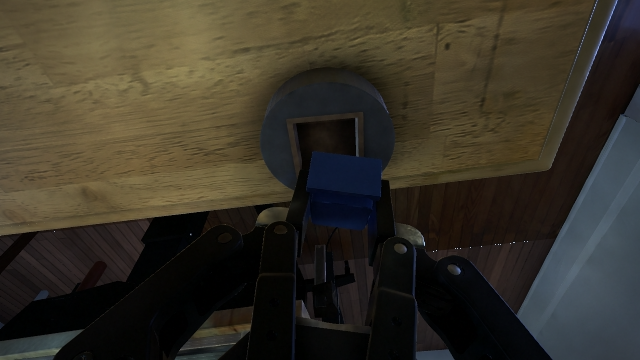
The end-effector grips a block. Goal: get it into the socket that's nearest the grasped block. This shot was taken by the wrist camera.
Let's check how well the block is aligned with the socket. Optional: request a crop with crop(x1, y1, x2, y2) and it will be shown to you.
crop(260, 100, 410, 250)
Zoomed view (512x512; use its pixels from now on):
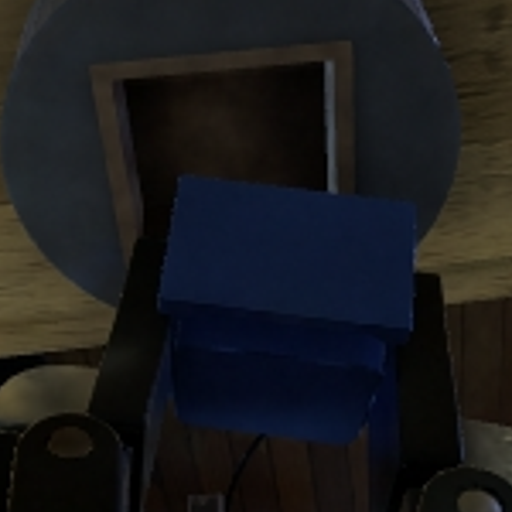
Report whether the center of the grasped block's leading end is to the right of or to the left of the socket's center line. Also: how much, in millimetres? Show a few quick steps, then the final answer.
Leading end at [287, 249], socket at [230, 164]
Gap along the axis ≈ 19.1 mm
Pushed straight in, it lands at [278, 177]
Its miss has a component of 46.5 px right
Scale that way ≈ 6.29 px/mm
Offset = 46.5 / 6.29 = 7.4 mm
Answer: 7.4 mm right
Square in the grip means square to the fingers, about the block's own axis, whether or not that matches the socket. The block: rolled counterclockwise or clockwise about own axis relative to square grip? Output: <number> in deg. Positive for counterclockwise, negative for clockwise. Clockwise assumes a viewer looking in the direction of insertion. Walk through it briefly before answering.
Across its leading end, its midline runs from [179, 236] to [396, 263]
Square in the fingers, that would run from [179, 235] to [396, 263]
So it's rolled about 1° counterclockwise
Answer: 1
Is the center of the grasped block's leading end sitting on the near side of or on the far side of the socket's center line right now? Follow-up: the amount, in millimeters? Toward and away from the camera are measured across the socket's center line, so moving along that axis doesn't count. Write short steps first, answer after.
Leading end at [287, 249], socket at [230, 164]
Gap along the axis ≈ 19.1 mm
Pushed straight in, it lands at [278, 177]
Its miss has a component of 17.8 px to the far side
Scale that way ≈ 5.28 px/mm
Offset = 17.8 / 5.28 = 3.4 mm
Answer: 3.4 mm to the far side
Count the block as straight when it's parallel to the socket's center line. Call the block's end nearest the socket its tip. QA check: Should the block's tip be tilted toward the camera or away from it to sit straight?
The tip should be tilted 20° away from the camera.
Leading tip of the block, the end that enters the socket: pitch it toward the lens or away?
Away
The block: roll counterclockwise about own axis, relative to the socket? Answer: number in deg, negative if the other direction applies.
-8
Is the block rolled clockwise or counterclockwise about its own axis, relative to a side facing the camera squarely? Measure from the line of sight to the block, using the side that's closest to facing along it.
Clockwise
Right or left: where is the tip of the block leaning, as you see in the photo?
right
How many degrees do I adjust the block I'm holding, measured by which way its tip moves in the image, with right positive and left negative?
-11°
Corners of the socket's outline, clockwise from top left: [110, 80], [333, 59], [337, 239], [140, 255]
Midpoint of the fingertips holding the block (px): [279, 308]
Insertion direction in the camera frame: [-0.01, -0.62, 0.78]
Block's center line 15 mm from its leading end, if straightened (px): [295, 317]
